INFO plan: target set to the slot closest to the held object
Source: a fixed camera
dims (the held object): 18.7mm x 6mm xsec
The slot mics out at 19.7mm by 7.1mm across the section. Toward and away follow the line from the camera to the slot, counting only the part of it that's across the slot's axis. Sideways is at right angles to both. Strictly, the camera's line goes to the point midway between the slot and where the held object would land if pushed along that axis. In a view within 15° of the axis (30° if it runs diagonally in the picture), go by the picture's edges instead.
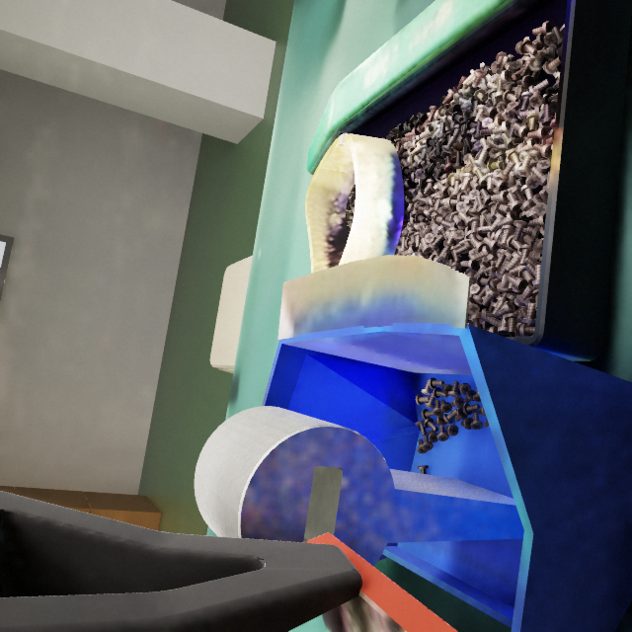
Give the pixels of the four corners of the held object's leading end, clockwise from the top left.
(302, 541), (329, 530), (351, 617), (324, 629)

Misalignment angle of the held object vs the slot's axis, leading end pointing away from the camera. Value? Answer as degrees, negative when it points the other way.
4

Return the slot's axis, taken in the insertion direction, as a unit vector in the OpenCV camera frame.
[-0.42, 0.02, 0.91]

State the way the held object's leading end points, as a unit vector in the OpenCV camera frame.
[-0.35, 0.04, 0.94]

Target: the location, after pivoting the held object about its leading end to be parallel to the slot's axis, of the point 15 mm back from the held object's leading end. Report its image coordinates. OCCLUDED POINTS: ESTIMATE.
(363, 609)

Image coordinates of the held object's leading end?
(326, 579)

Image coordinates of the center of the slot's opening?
(322, 512)

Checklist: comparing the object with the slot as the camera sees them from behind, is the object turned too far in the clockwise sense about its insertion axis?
No

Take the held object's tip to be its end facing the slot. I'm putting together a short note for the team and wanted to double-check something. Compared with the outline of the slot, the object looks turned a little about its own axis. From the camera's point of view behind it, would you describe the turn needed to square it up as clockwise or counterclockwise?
Clockwise

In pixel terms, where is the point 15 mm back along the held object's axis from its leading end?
(357, 609)

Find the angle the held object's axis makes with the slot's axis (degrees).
4
